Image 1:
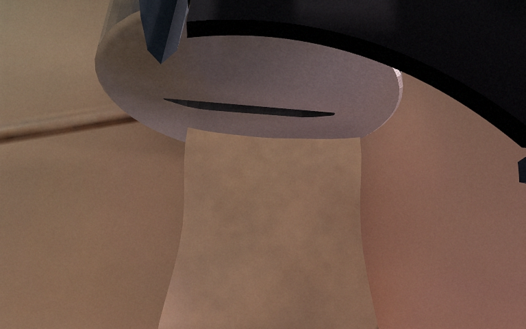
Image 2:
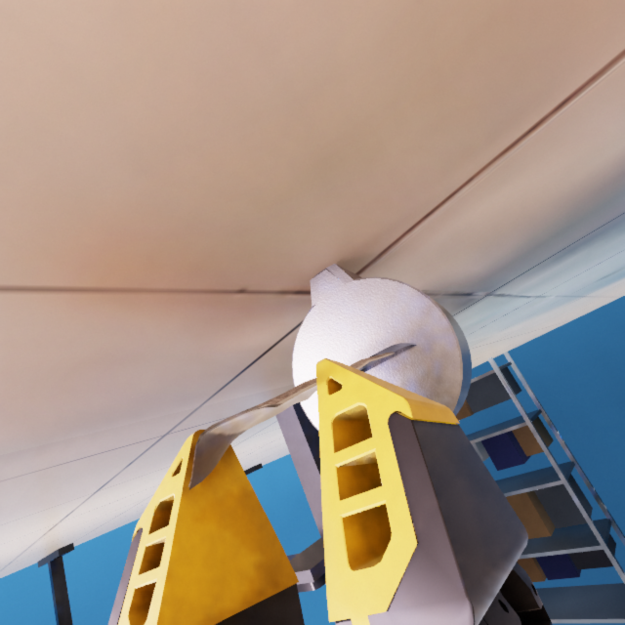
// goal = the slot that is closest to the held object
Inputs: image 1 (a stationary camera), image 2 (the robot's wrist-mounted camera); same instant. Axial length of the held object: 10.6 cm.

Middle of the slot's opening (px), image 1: (249,109)
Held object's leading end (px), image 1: (274,134)
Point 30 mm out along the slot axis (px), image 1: (242,195)
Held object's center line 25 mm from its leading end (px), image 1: (270,205)
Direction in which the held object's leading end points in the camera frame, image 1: [0.05, -0.90, 0.44]
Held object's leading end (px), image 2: (347,373)
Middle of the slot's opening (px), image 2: (366,364)
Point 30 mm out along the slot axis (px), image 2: (343,365)
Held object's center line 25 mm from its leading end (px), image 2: (329,382)
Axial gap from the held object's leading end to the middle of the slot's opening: 9 mm
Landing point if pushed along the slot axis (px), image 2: (353,372)
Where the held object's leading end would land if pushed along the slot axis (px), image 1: (275,111)
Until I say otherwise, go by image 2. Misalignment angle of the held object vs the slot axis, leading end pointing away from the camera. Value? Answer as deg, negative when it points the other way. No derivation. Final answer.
3
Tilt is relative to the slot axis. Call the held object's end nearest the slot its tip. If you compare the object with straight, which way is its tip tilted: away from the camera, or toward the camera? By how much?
Away from the camera, 3 degrees
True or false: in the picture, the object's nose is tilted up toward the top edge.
True
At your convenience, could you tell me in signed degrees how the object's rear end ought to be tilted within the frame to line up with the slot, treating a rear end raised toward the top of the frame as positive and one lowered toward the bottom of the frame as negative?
+8°
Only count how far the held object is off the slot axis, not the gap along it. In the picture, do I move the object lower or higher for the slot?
Move it higher in the picture.
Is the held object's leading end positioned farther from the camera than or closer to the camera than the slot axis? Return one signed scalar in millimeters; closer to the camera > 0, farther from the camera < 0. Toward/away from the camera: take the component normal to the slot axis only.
-8
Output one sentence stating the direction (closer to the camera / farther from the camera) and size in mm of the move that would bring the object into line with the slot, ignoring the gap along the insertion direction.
Move it 8 mm closer to the camera.
